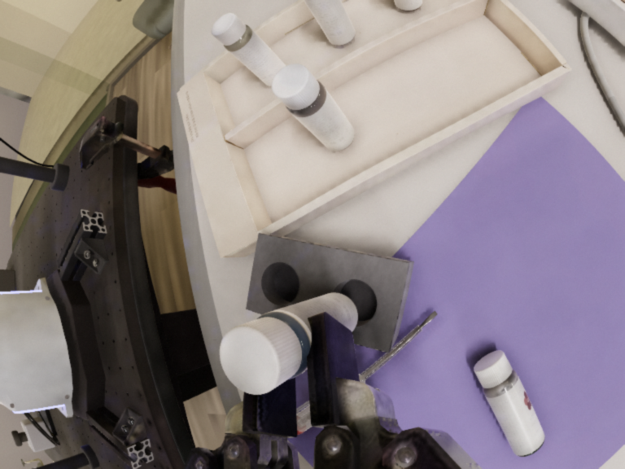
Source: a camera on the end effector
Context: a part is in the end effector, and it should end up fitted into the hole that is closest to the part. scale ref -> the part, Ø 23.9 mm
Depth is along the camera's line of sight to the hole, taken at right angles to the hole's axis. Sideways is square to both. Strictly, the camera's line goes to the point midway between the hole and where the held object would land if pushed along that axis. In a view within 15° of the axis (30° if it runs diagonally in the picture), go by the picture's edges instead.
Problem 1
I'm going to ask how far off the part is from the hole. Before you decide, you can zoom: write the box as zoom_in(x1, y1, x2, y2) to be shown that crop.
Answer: zoom_in(230, 240, 400, 410)
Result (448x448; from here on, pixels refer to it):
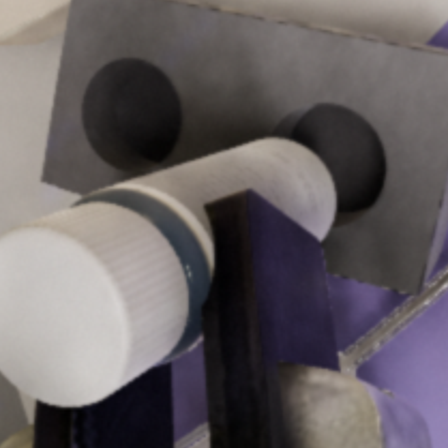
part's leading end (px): x=280, y=196
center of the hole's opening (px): x=323, y=166
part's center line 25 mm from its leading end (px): x=231, y=223
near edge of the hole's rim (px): x=378, y=135
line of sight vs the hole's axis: 17 deg
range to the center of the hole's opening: 15.9 cm
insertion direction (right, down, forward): [0.39, 0.08, 0.92]
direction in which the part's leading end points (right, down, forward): [0.39, 0.07, 0.92]
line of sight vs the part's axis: 21 deg
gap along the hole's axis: 9.1 mm
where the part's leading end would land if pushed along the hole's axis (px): x=294, y=189
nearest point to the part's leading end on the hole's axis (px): x=311, y=172

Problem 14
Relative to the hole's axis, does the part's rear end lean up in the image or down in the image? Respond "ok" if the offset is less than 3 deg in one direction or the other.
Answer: ok

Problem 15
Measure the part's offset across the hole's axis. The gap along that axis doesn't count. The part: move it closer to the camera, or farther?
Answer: Closer

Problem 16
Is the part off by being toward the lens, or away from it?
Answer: Away from the lens, 7.9 mm.
